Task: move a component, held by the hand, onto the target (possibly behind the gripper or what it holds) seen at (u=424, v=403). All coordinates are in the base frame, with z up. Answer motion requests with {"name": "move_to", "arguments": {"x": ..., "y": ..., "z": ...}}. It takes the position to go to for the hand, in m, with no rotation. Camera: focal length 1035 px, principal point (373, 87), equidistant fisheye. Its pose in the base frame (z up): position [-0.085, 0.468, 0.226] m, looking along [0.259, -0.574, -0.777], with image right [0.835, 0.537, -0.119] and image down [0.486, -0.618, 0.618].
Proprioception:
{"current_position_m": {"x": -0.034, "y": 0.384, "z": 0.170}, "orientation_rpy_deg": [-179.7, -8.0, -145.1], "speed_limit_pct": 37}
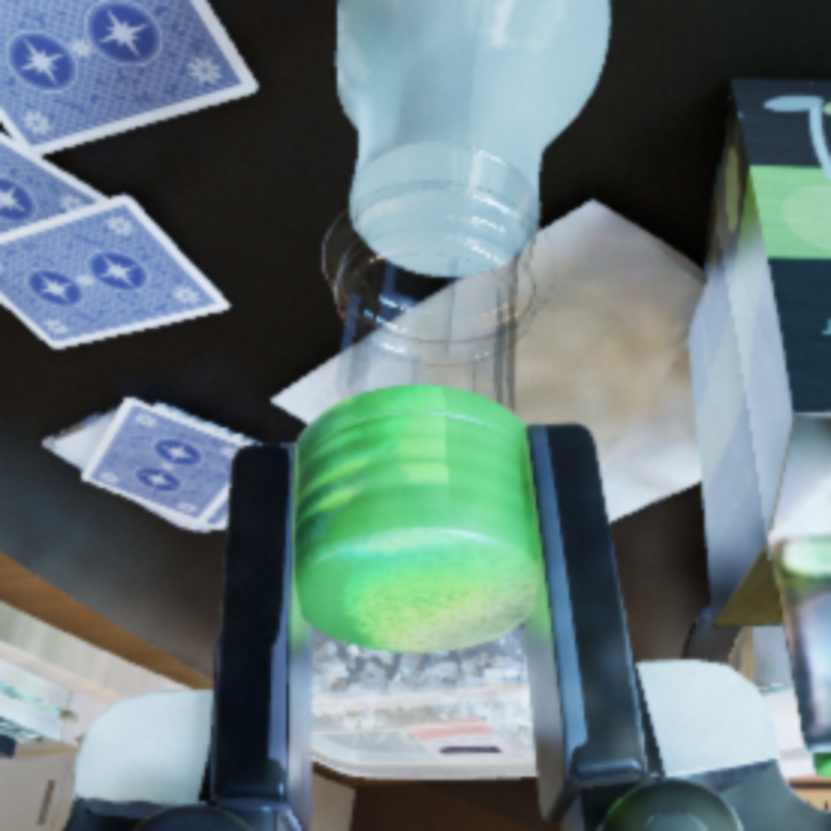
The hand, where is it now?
{"x": -0.034, "y": 0.384, "z": 0.170}
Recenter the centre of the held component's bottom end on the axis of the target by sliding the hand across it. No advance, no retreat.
{"name": "move_to", "arguments": {"x": -0.033, "y": 0.383, "z": 0.170}}
